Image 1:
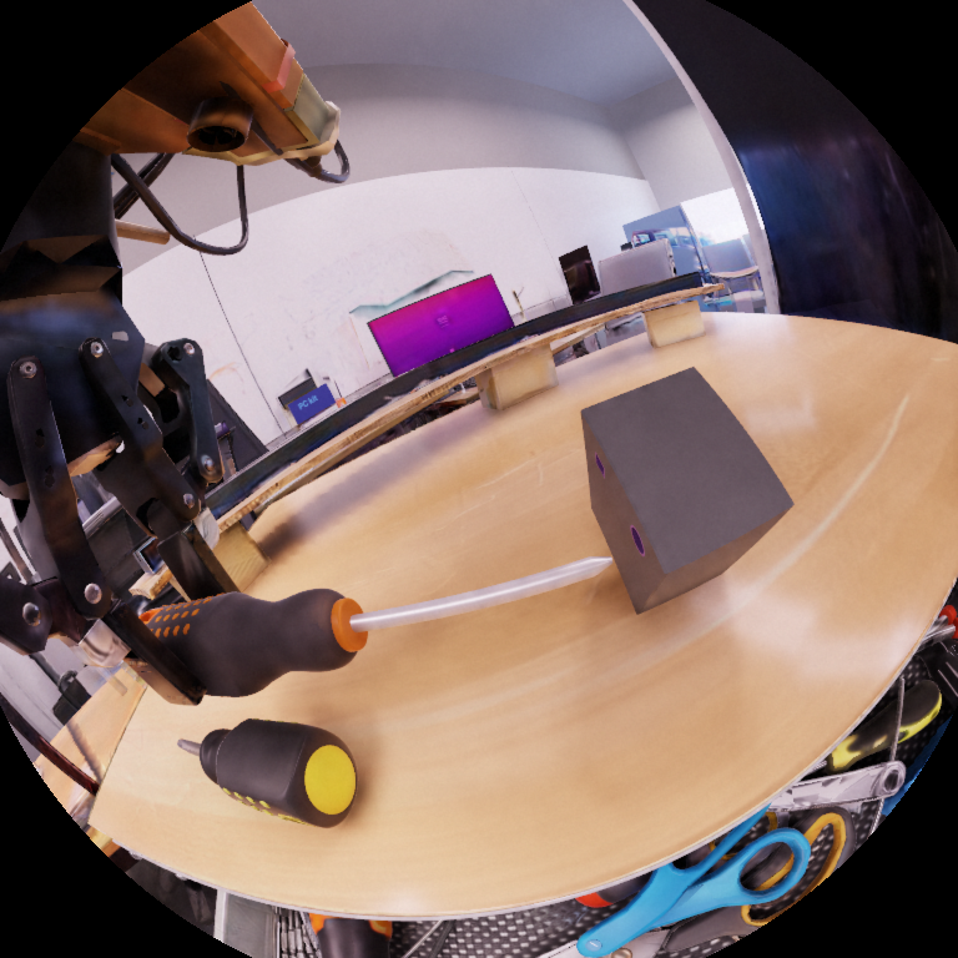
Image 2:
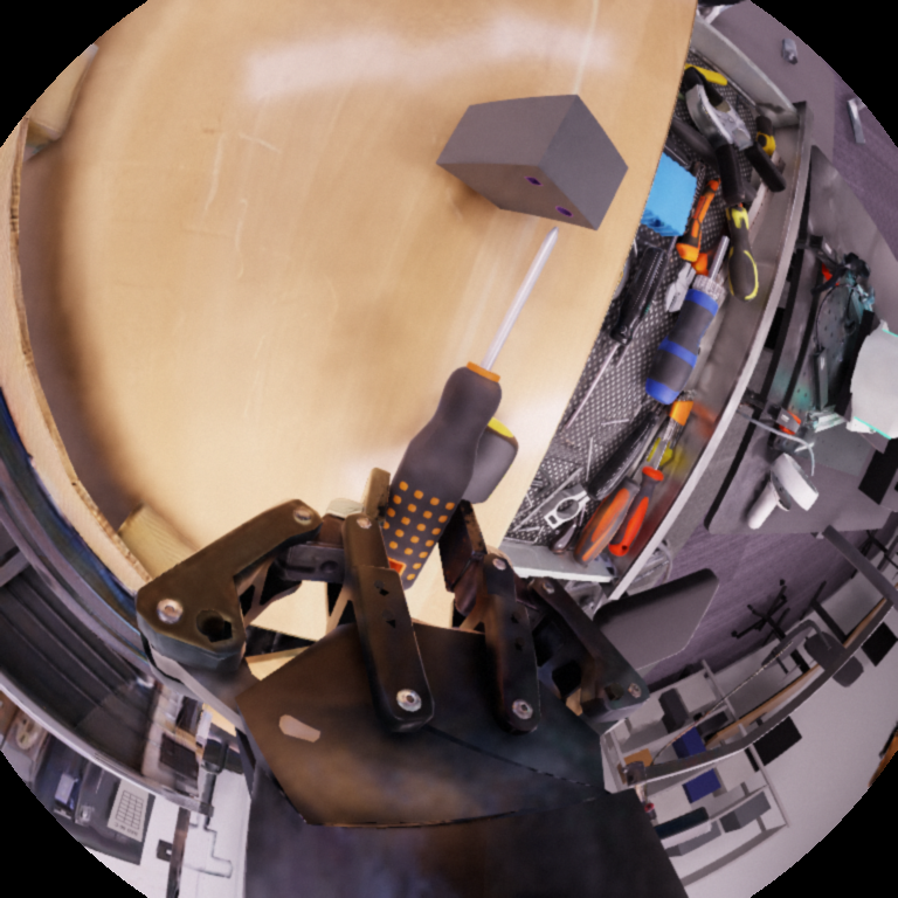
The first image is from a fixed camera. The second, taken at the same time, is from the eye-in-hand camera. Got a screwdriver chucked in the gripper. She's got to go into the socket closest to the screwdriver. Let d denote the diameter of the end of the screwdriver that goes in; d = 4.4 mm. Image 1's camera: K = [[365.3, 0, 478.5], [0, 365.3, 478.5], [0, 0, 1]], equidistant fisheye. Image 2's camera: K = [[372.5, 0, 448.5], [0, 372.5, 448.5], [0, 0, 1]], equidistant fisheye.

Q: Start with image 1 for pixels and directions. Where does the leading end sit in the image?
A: (611, 559)

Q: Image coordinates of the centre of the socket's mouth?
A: (637, 540)

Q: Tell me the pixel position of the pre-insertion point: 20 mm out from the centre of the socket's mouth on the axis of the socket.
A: (551, 575)

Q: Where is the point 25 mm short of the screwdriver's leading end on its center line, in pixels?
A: (500, 593)

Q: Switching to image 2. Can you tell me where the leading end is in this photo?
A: (556, 227)

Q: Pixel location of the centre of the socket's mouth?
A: (564, 211)

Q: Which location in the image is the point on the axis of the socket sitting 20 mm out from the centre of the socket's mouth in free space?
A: (541, 255)

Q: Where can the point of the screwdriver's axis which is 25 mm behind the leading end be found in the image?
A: (528, 282)

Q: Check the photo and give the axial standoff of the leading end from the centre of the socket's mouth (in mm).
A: 6.7

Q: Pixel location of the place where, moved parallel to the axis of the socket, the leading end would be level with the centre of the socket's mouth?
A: (564, 213)

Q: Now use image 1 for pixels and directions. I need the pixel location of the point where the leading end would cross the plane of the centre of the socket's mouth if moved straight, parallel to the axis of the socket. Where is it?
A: (639, 547)

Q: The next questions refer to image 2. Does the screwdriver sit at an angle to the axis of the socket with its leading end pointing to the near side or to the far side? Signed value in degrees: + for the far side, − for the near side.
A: 4.6

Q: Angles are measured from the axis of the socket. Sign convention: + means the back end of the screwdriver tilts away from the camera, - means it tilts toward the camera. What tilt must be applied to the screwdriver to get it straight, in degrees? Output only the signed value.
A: +4.6

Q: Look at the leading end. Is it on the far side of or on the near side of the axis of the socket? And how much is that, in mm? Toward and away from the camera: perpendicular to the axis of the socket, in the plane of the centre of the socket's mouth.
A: 1.7 mm to the far side

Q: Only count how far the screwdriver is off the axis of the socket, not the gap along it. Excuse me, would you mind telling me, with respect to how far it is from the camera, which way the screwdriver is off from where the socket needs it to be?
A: Too far from the camera

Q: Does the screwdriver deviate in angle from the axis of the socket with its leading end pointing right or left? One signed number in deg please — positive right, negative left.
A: -0.3

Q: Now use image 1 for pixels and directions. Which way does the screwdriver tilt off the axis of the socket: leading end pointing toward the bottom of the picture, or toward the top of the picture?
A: Down
